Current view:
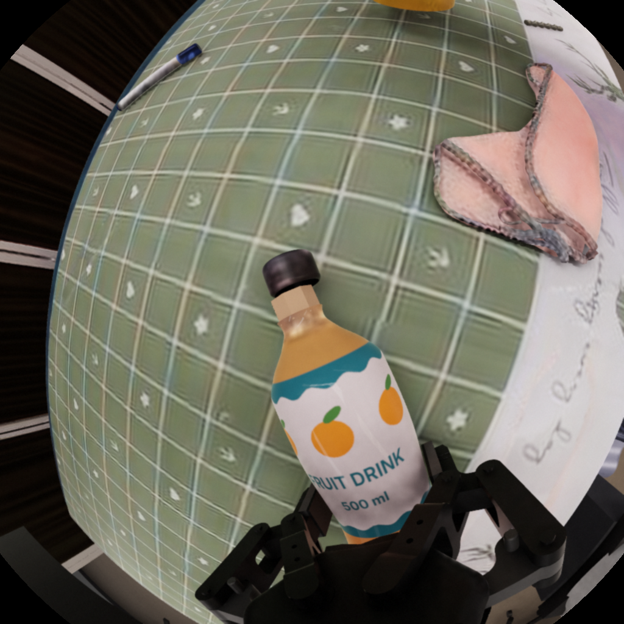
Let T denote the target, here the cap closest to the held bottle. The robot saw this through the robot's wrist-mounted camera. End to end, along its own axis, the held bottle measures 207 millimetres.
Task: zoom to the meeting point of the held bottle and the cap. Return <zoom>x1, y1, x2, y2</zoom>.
<zoom>220, 250, 410, 440</zoom>
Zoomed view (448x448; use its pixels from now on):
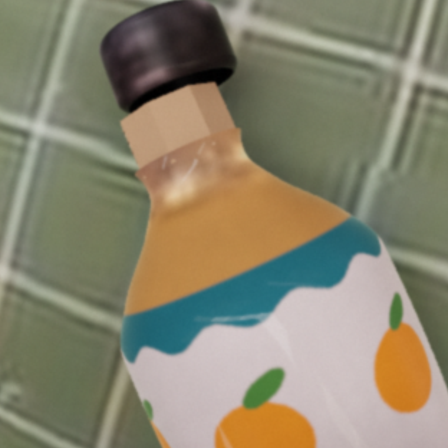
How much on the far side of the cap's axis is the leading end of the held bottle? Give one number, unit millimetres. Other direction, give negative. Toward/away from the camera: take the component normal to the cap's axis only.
-2
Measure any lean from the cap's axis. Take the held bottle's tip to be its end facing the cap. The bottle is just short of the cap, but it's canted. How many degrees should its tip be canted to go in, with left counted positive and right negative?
-3°
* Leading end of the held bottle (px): (167, 106)
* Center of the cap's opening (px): (181, 90)
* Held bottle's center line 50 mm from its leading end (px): (256, 308)
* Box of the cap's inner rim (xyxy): [128, 66, 233, 113]
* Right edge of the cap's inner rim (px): (233, 71)
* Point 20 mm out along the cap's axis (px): (211, 171)
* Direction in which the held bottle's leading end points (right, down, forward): [-0.40, -0.91, 0.12]
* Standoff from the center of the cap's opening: 3 mm
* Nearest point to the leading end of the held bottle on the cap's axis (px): (185, 101)
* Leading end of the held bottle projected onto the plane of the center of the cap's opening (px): (163, 95)
